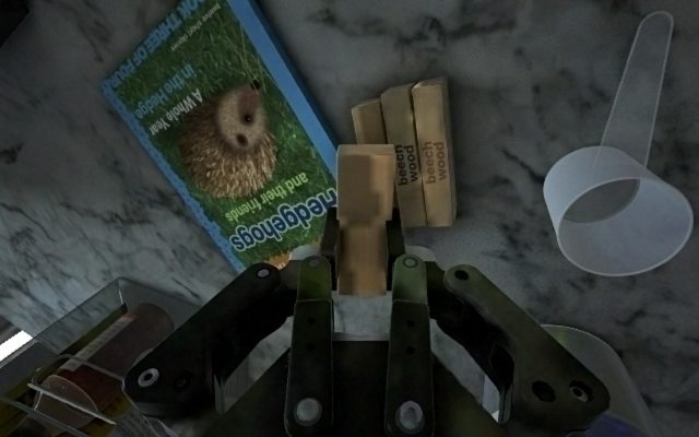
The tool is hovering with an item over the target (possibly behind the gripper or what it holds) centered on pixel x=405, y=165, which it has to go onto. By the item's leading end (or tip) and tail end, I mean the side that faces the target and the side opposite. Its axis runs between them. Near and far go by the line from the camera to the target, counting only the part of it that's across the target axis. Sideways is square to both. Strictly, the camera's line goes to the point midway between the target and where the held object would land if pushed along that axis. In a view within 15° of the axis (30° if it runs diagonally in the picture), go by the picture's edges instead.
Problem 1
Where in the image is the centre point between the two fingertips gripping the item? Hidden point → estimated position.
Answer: (363, 222)
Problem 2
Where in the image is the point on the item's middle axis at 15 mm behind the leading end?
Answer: (363, 232)
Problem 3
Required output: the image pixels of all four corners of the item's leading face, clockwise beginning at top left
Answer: (338, 143), (393, 144), (385, 278), (339, 276)
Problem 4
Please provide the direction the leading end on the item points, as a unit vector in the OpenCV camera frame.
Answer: [0.04, -0.47, 0.88]
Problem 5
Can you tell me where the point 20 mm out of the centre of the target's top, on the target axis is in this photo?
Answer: (398, 178)
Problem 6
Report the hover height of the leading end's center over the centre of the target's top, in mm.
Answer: 25.9 mm
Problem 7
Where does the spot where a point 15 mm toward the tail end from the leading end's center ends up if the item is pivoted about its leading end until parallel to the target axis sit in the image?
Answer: (355, 231)
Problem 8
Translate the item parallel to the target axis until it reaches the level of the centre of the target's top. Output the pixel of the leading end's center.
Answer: (375, 196)
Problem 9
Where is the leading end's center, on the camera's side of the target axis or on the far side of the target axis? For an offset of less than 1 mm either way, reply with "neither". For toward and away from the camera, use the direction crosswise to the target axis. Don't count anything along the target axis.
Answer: Far side
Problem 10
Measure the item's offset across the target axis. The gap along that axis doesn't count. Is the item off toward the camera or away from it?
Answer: away
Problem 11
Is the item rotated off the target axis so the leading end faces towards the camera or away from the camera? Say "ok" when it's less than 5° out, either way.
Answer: Away
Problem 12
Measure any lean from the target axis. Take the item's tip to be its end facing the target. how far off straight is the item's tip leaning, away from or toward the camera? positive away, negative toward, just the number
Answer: +6.3°
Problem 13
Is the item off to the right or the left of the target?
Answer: It's off to the left.
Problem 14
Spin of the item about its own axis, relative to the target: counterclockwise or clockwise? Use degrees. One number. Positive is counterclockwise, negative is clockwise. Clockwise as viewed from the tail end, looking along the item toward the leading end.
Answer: -13.2
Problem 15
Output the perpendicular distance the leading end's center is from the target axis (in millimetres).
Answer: 25.3 mm
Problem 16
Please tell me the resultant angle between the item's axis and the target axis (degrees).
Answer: 15.1°
